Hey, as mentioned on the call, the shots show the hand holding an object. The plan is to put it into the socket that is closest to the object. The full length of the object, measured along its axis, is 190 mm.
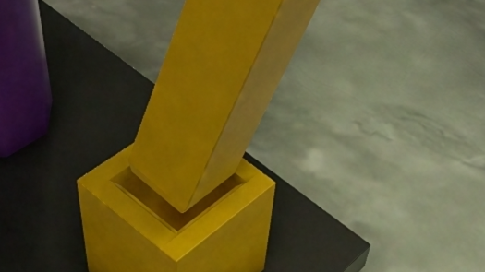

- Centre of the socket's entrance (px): (178, 181)
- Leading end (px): (178, 176)
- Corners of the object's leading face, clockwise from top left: (127, 171), (175, 138), (226, 181), (181, 217)
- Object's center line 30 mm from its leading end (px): (227, 63)
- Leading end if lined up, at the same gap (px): (178, 167)
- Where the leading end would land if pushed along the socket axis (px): (178, 190)
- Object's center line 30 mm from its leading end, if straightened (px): (179, 56)
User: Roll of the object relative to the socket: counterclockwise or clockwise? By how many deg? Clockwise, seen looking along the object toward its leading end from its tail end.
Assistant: Counterclockwise, 5°
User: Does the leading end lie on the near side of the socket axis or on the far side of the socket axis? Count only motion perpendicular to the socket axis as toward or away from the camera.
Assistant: Near side
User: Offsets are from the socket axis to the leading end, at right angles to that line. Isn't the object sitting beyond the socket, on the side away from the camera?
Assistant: No
